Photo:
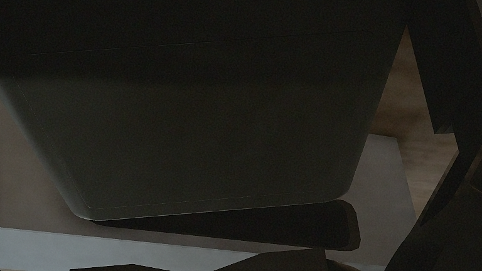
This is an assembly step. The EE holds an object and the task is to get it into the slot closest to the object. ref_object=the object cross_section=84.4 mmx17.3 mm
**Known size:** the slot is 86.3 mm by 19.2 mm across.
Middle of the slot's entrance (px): (229, 211)
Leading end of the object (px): (212, 192)
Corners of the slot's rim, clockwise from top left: (104, 172), (344, 202), (352, 250), (94, 222)
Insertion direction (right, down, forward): [-0.23, 0.62, 0.75]
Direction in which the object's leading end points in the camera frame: [0.01, 0.55, 0.83]
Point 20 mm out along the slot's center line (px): (243, 178)
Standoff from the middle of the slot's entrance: 13 mm
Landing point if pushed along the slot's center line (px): (204, 213)
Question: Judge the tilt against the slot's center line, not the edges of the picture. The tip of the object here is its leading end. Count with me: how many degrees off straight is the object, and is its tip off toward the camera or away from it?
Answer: 10 degrees, away from the camera.
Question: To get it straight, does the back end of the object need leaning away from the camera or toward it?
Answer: Away from the camera
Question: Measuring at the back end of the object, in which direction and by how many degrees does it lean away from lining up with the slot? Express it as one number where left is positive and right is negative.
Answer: +11°
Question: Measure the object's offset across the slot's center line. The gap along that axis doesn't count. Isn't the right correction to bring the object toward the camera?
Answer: No
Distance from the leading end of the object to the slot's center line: 9 mm
